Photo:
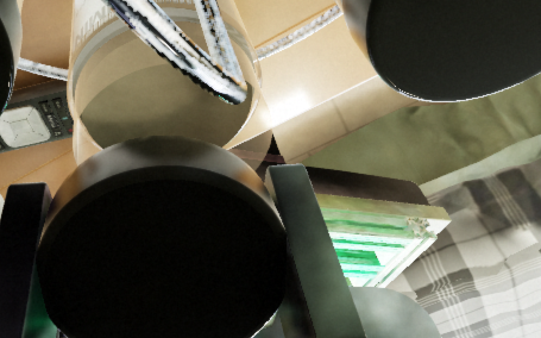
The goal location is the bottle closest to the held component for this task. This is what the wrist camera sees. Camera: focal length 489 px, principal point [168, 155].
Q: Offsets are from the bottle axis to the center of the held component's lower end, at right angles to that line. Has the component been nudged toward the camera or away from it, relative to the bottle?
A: Away from it
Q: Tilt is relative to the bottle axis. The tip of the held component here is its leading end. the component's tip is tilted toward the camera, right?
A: no
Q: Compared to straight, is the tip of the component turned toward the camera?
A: No
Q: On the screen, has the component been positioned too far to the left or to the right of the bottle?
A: It has been positioned too far to the left.
